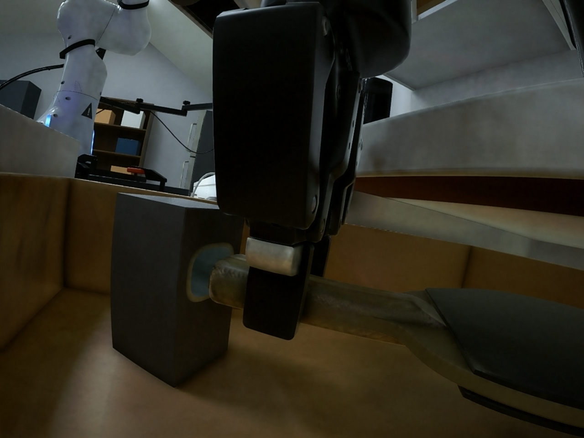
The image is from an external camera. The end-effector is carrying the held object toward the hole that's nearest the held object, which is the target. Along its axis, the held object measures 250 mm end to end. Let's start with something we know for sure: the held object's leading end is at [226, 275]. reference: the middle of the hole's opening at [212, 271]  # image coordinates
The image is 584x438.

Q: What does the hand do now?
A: It's lined up and straight, so push it straight in.
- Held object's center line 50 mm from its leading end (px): [326, 302]
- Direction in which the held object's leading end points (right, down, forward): [-0.94, -0.17, 0.30]
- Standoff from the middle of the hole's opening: 8.0 mm
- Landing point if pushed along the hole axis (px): [212, 271]
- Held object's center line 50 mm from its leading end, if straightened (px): [326, 303]
